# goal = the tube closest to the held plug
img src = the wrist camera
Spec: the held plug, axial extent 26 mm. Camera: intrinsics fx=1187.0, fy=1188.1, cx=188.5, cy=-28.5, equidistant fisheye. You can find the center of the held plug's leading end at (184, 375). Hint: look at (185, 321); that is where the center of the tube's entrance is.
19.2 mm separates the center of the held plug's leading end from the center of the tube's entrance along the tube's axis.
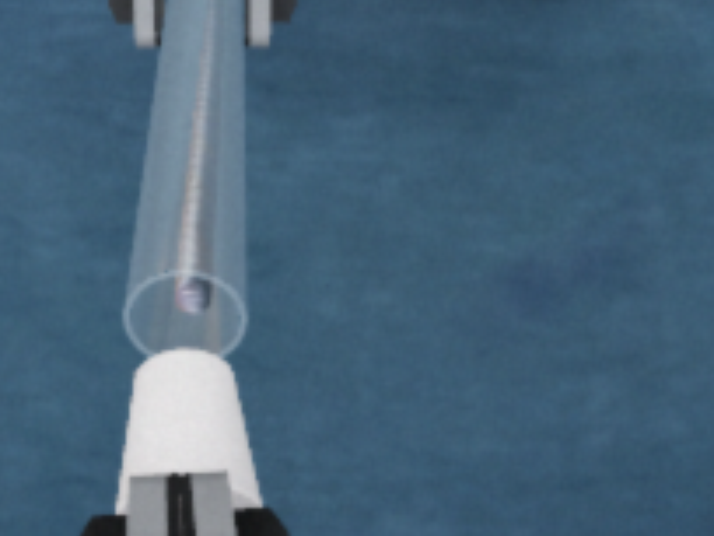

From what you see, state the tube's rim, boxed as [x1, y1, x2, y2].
[130, 277, 238, 363]
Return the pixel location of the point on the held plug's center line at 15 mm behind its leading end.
(187, 456)
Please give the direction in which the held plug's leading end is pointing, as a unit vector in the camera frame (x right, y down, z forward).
[-0.03, -0.58, 0.82]
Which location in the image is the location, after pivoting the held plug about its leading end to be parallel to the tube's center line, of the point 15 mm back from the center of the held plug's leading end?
(180, 440)
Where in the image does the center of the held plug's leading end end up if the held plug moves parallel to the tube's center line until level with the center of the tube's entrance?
(187, 302)
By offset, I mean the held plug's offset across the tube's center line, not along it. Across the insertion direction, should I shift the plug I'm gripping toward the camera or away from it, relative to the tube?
I should shift it away from the camera.
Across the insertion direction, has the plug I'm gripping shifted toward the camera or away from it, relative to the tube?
It has shifted toward the camera.
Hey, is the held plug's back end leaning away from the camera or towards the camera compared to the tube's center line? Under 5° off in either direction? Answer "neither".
away
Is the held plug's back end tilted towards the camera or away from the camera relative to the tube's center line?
away
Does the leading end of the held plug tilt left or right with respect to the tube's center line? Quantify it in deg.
left, 4°
